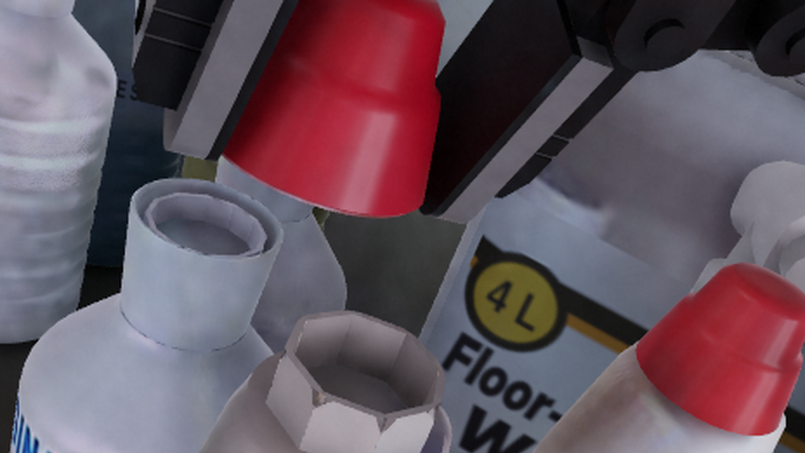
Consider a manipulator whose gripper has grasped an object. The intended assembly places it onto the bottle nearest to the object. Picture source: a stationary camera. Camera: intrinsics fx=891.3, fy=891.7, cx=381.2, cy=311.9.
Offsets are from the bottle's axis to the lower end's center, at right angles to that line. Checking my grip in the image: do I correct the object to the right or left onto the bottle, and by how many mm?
Right, 18 mm

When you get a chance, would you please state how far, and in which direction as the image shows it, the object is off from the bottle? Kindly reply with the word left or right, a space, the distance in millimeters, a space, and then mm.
left 18 mm

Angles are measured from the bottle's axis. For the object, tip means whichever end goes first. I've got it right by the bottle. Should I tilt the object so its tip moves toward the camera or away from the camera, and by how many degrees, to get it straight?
Tip away from the camera, 4.3°

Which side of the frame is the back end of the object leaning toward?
Right

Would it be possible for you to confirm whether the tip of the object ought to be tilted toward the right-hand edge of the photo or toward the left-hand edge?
It ought to be tilted toward the right-hand edge.

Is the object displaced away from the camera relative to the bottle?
Yes

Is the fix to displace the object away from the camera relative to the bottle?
No

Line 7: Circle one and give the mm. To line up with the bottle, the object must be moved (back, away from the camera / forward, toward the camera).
Forward, toward the camera, 5 mm
